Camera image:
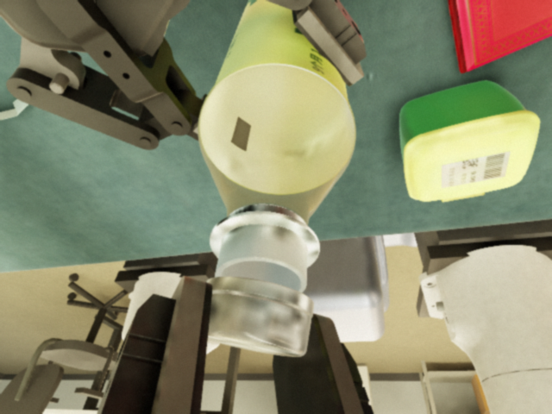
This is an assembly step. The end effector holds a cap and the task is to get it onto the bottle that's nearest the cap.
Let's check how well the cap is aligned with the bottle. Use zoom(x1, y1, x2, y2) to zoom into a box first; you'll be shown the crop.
zoom(160, 180, 360, 380)
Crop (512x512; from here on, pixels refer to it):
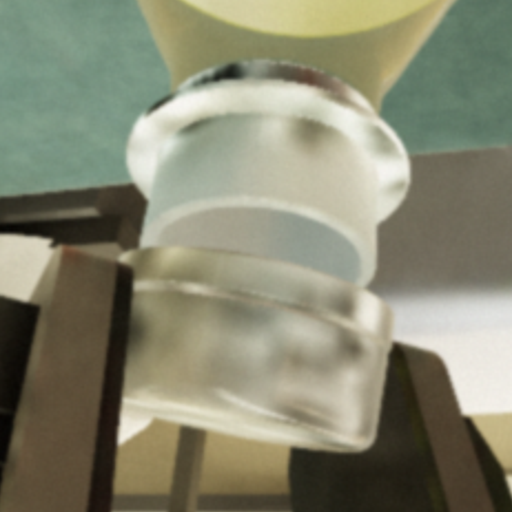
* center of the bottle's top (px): (257,263)
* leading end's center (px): (254,292)
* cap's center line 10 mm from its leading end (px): (233,397)
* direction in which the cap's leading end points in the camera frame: [0.18, -0.86, 0.48]
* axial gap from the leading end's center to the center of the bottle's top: 0.0040 m
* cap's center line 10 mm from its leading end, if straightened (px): (244,393)
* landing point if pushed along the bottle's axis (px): (258,255)
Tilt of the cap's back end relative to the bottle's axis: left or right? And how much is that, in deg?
left, 6°
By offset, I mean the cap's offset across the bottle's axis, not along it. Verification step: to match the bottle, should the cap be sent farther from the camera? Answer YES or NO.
YES
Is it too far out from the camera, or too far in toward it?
Too far in toward the camera, 1.8 mm.
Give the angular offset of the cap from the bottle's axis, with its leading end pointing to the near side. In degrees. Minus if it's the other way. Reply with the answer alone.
12
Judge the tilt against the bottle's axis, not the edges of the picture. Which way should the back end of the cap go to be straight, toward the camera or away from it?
Toward the camera, by 12°.
